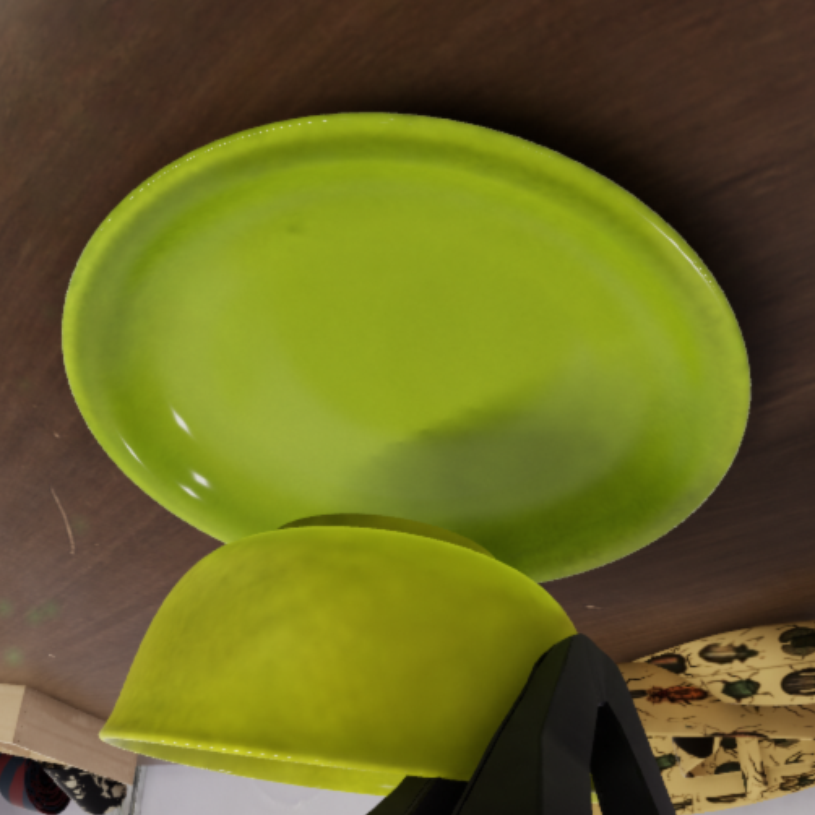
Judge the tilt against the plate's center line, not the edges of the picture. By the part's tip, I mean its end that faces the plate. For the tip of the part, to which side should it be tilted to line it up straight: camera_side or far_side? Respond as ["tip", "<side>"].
["tip", "far_side"]

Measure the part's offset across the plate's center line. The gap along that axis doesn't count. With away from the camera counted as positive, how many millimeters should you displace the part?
-24 mm

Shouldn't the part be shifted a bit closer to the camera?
Yes

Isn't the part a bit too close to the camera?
No
